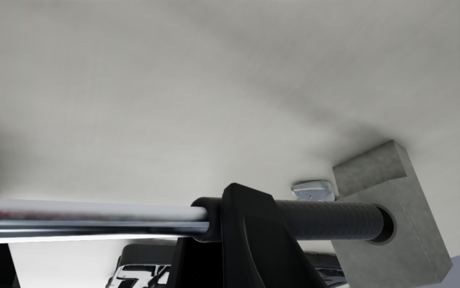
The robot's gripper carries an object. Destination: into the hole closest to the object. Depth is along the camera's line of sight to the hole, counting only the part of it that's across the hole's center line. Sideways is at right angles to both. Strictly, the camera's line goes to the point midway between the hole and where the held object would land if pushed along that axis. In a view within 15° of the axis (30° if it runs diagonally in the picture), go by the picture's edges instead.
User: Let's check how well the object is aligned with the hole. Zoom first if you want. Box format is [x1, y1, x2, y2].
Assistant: [290, 128, 450, 288]
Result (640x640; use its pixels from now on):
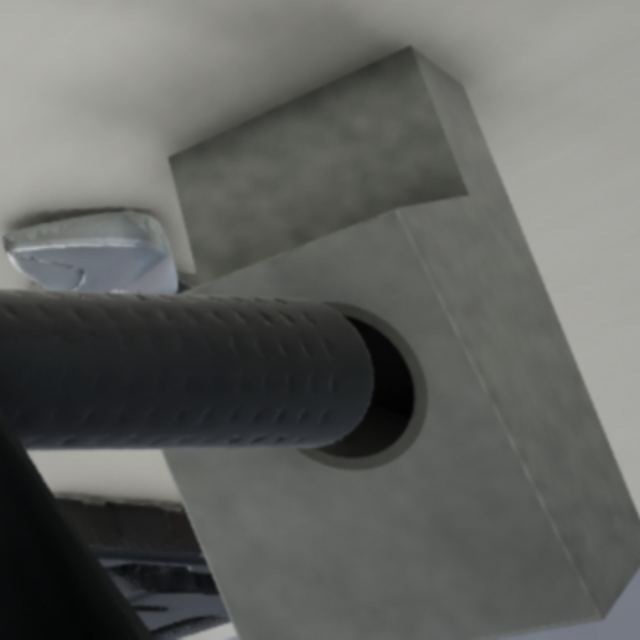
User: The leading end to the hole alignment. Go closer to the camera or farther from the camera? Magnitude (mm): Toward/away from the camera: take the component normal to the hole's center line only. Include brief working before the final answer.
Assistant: Leading end at (304, 371), hole at (338, 385)
Gap along the axis ≈ 17.2 mm
Pushed straight in, it lands at (343, 356)
Its miss has a component of 18.7 px closer to the camera
Scale that way ≈ 5.9 px/mm
Offset = 18.7 / 5.9 = 3.2 mm
Answer: 3.2 mm farther
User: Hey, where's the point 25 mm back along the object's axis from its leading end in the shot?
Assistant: (224, 370)
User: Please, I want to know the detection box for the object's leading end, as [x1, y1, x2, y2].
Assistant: [237, 299, 377, 446]
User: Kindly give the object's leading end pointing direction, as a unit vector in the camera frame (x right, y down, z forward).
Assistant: [0.73, 0.16, 0.66]
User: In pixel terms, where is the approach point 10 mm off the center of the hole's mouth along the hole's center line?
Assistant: (316, 395)
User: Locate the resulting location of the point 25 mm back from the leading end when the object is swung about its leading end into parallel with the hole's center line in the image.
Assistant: (239, 398)
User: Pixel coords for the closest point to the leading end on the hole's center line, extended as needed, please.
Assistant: (299, 402)
